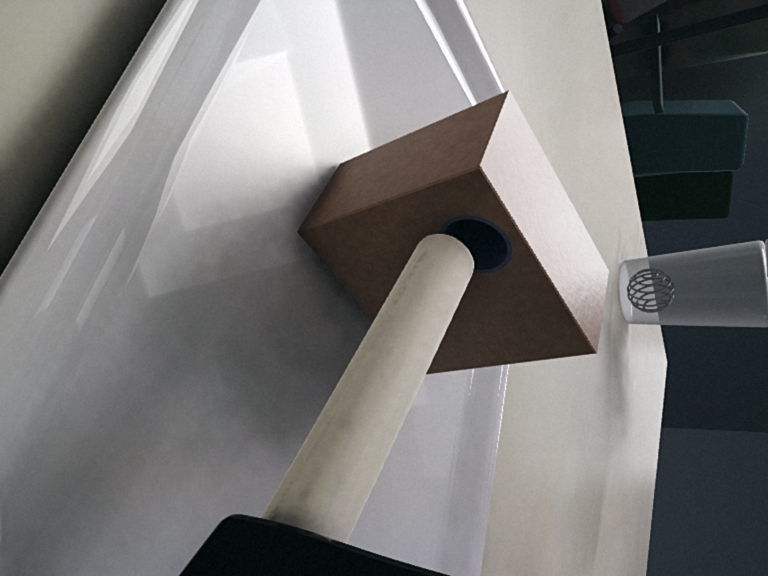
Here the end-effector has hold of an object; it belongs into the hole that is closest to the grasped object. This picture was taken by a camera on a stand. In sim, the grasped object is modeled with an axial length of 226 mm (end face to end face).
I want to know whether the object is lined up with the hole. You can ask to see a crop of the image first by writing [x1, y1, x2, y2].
[310, 150, 590, 430]
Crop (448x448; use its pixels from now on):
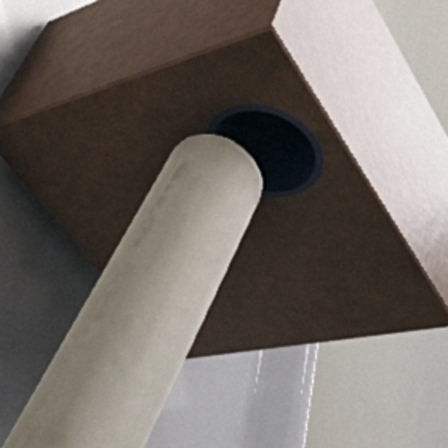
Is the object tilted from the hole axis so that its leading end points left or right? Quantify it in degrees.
right, 4°
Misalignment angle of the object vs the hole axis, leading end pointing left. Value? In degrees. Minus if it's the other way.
-4
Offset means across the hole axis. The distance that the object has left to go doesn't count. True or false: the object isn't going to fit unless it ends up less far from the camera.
False
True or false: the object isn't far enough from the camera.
True
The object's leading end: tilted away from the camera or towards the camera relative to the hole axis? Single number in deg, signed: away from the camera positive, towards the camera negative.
1
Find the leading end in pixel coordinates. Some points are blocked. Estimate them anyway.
[221, 165]
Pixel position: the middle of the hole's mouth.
[263, 152]
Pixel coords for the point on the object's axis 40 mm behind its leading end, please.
[109, 379]
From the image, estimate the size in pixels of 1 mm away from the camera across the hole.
4.8
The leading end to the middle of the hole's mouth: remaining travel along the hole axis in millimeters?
6.0 mm
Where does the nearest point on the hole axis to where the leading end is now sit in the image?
[253, 180]
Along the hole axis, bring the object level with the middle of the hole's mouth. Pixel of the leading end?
[231, 138]
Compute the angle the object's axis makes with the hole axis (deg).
5°
